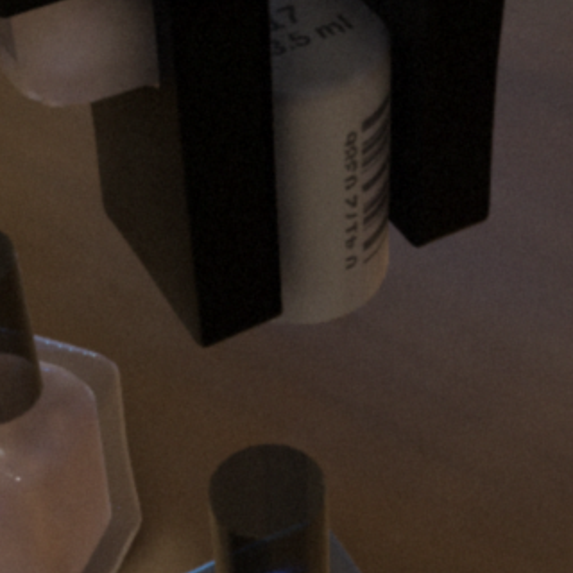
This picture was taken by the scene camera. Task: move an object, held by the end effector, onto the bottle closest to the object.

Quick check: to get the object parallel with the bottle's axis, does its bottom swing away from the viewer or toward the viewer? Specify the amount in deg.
toward, 1 deg

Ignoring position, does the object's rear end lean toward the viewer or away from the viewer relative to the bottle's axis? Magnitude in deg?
toward, 1 deg

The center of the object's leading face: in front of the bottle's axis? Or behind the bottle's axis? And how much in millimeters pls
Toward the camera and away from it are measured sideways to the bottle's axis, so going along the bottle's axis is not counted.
behind, 2.8 mm

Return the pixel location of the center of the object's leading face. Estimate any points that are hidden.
(299, 260)

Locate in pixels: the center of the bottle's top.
(267, 490)

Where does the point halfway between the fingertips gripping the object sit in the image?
(290, 213)

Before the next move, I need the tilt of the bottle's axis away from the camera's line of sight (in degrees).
37 deg

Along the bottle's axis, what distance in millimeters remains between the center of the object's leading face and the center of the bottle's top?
32.1 mm

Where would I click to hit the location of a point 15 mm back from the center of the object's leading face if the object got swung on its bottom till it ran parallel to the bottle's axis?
(294, 140)

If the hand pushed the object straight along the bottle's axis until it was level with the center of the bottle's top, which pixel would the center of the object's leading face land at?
(306, 467)
